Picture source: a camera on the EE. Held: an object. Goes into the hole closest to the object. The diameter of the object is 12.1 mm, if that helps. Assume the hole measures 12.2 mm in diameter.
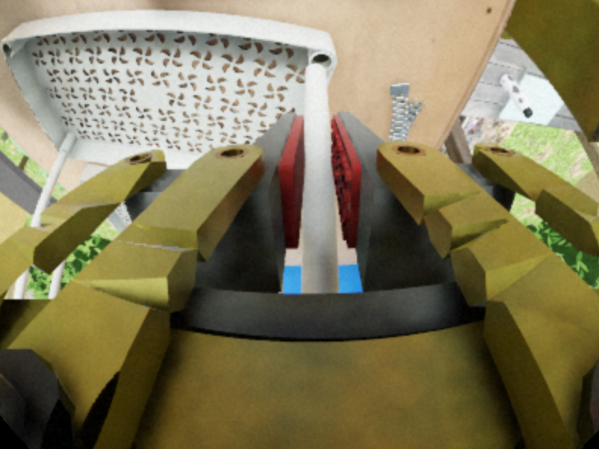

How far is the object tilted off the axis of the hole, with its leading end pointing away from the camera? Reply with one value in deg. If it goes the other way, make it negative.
4

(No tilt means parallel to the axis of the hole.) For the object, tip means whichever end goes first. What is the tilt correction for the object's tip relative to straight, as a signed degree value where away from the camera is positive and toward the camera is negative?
-4°

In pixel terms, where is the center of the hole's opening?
[321, 62]

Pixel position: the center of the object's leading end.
[315, 71]

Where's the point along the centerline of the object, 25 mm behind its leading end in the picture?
[316, 96]

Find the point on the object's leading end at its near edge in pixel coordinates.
[314, 63]

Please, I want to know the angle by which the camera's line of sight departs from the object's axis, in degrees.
32

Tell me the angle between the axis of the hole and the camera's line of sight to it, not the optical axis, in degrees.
34

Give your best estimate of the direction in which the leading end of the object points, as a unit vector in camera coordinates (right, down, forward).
[0.01, -0.81, 0.58]

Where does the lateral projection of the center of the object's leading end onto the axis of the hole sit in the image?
[322, 71]

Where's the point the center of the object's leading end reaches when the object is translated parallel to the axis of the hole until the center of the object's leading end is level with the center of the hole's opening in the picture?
[314, 63]
